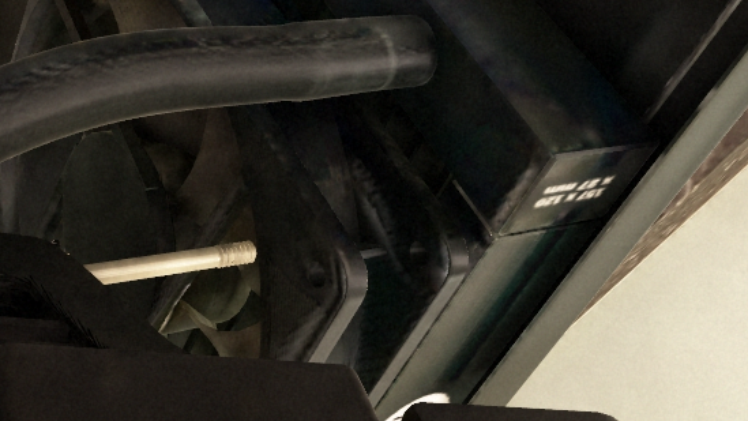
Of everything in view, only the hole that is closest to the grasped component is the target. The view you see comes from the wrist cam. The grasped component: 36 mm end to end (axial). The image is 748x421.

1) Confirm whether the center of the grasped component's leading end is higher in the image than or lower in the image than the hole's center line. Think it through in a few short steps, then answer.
Leading end at (252, 251), hole at (316, 274)
Gap along the axis ≈ 9.2 mm
Pushed straight in, it lands at (301, 242)
Its miss has a component of 34.3 px up in the image
Scale that way ≈ 6.47 px/mm
Offset = 34.3 / 6.47 = 5.3 mm
=> higher

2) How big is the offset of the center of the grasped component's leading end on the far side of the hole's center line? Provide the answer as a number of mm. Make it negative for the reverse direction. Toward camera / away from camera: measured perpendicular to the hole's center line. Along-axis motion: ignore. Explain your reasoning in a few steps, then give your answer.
Leading end at (252, 251), hole at (316, 274)
Gap along the axis ≈ 9.2 mm
Pushed straight in, it lands at (301, 242)
Its miss has a component of 9.6 px farther from the camera
Scale that way ≈ 3.55 px/mm
Offset = 9.6 / 3.55 = 2.7 mm
=> 2.7

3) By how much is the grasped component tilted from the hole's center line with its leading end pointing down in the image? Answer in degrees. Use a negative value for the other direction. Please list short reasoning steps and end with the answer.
Leading end at (252, 251)
20 mm back along its center line: (134, 268)
If it were straight, that would be at (136, 271)
The difference has a component of 2.9 px up in the image
At about 6.97 px/mm, that's 2.9 / 6.97 = 0.4 mm
Its rear end leans asin(0.4 / 20) = 1° that way, so its leading end points down in the image
=> 1

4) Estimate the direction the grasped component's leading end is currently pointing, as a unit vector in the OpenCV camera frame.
[0.86, -0.04, 0.51]

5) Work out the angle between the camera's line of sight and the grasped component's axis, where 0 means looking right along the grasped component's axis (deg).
60°

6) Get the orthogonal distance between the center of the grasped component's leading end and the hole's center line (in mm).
5.9 mm

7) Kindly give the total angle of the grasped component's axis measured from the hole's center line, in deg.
2°
